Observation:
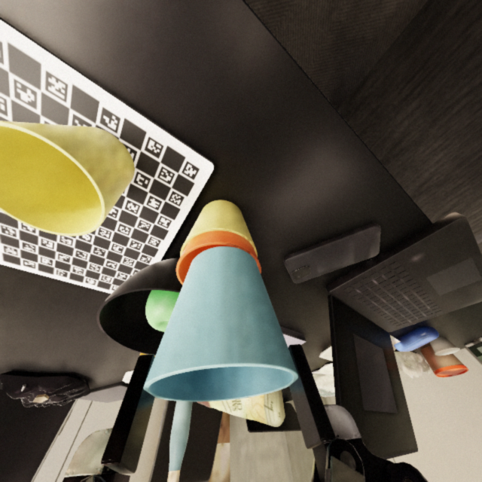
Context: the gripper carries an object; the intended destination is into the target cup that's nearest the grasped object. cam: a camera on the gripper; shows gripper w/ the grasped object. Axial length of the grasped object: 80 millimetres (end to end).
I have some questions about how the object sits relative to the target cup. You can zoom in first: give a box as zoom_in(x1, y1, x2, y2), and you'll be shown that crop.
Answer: zoom_in(70, 140, 360, 430)
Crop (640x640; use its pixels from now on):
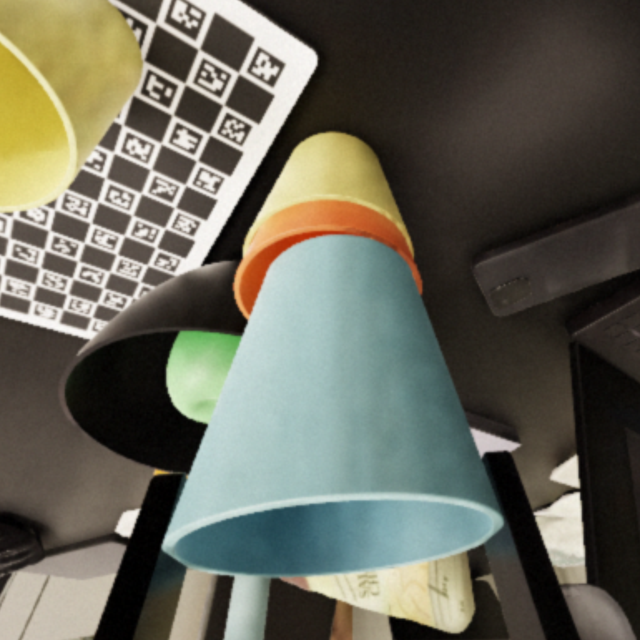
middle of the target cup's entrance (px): [330, 297]
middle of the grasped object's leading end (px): [340, 285]
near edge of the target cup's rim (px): [331, 230]
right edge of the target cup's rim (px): [415, 298]
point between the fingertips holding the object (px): [338, 441]
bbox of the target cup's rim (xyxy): [240, 232, 415, 347]
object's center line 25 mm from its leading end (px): [340, 341]
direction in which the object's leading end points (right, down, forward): [-0.07, -0.65, 0.76]
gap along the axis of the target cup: 3.6 mm
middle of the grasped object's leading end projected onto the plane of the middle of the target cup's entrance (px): [340, 279]

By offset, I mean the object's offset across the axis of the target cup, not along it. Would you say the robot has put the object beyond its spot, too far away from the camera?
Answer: No

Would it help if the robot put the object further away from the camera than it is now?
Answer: Yes

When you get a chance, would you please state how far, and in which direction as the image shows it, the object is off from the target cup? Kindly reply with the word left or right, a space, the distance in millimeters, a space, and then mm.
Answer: right 4.1 mm

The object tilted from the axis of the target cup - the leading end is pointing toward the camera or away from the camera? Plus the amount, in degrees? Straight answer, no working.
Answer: 2 deg toward

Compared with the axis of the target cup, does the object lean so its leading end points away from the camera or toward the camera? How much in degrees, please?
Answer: 2 deg toward
